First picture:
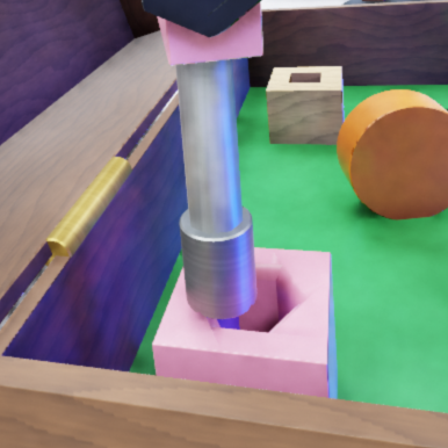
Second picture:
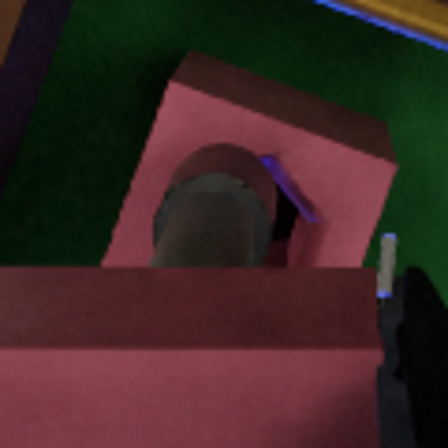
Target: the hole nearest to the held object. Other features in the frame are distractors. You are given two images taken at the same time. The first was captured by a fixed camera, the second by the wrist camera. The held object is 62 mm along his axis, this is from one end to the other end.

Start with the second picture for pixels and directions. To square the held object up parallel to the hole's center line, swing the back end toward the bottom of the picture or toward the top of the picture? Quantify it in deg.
Up, 1°
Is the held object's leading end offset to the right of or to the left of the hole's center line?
Left
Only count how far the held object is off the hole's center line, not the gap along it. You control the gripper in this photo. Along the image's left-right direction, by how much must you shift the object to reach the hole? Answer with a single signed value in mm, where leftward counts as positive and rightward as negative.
-1.9 mm
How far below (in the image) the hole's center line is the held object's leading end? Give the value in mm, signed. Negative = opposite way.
-4.8
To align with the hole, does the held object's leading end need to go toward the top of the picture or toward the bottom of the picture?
Down
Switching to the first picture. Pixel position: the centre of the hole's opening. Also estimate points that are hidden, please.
(249, 293)
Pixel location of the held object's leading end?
(221, 295)
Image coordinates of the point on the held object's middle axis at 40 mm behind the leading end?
(203, 58)
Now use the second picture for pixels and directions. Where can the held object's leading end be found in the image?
(222, 197)
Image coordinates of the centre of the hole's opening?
(241, 239)
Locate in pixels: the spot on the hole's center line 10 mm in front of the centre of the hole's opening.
(236, 264)
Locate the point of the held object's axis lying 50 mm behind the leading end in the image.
(169, 370)
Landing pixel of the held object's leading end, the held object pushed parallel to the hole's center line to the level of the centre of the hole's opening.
(224, 193)
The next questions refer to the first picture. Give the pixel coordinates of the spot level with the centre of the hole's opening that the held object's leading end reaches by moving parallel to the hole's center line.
(222, 305)
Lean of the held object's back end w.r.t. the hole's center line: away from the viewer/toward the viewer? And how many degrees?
0°
